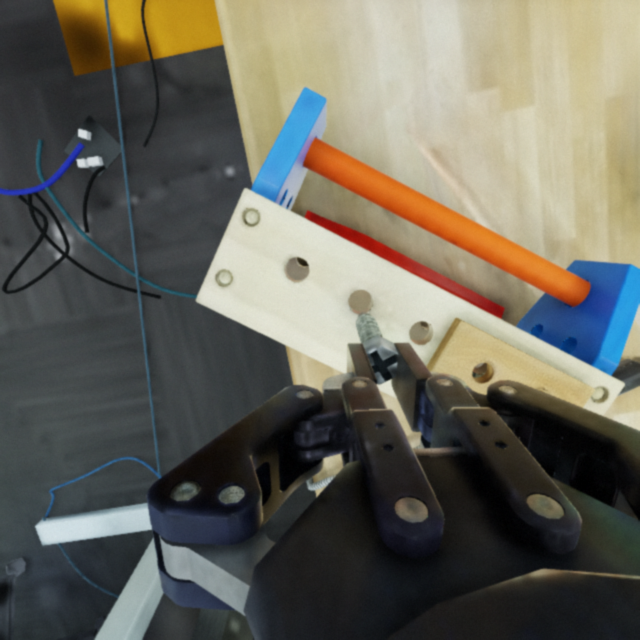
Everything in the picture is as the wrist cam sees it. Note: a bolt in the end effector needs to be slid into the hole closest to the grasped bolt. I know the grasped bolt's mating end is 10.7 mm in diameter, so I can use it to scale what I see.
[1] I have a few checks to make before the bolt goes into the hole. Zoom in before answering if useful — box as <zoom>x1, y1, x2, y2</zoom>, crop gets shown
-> <zoom>310, 260, 410, 360</zoom>
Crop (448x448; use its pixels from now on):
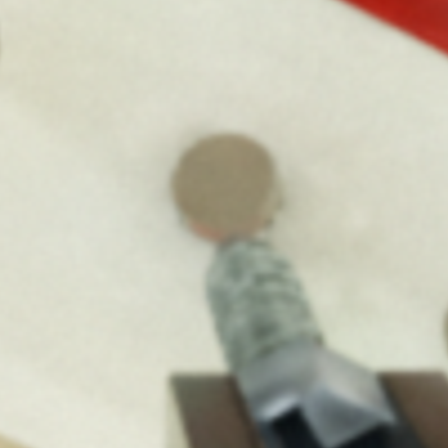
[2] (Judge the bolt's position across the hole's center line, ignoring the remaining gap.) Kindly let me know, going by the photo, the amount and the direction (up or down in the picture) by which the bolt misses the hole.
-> Down, 7 mm
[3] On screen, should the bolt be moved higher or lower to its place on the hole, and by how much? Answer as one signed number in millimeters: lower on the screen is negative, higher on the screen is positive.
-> +7 mm
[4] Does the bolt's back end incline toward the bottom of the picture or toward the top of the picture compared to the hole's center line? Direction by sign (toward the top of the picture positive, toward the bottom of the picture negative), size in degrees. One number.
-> -12
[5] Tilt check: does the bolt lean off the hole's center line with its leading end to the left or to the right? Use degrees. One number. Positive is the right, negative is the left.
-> -3
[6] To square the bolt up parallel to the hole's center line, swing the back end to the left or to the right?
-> Left
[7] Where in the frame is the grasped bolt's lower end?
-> [241, 257]
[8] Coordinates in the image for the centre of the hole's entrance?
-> [226, 188]
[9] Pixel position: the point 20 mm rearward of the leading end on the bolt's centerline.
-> [266, 330]
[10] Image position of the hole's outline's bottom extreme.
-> [225, 242]
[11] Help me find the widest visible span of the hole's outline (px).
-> 111 px
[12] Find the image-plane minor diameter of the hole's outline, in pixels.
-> 106 px
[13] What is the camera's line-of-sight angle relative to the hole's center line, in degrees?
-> 11 degrees
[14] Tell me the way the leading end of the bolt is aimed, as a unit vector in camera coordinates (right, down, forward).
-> [-0.04, -0.41, 0.91]
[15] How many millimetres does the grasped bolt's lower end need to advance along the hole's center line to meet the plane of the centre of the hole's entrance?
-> Hard to tell when looking along the axis: probably 0 to 15 mm. A look from the side would settle it.
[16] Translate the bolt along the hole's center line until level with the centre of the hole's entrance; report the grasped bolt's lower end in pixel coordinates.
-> [234, 241]
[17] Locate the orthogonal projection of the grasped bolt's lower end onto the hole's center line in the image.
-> [234, 202]
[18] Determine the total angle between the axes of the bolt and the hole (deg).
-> 12 degrees
